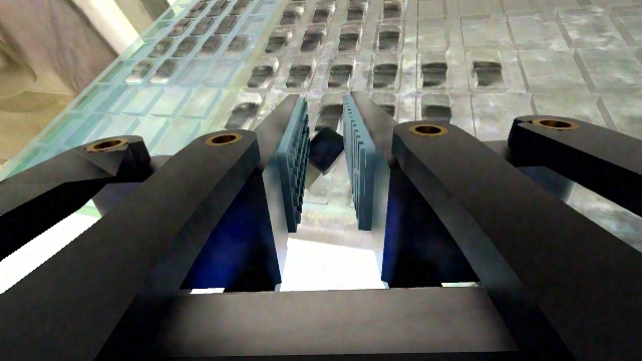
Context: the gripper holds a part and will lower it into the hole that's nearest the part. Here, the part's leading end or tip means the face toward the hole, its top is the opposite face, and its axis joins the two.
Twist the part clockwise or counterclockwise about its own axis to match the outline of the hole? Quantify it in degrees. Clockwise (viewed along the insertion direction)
28° counterclockwise
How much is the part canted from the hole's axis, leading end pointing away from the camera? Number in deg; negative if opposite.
+15
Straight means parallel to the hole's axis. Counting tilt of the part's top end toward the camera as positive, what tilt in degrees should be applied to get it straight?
-15°
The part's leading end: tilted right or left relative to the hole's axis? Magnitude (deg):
2° left
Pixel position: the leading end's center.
[318, 162]
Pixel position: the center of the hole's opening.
[315, 169]
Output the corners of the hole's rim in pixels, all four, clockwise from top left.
[304, 141], [341, 143], [328, 203], [286, 199]
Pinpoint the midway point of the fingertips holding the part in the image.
[326, 123]
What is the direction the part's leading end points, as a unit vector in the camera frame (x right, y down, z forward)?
[0.06, 0.32, 0.95]
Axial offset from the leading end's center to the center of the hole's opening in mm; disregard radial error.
6.0 mm
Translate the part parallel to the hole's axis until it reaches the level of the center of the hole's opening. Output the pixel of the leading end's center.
[320, 169]
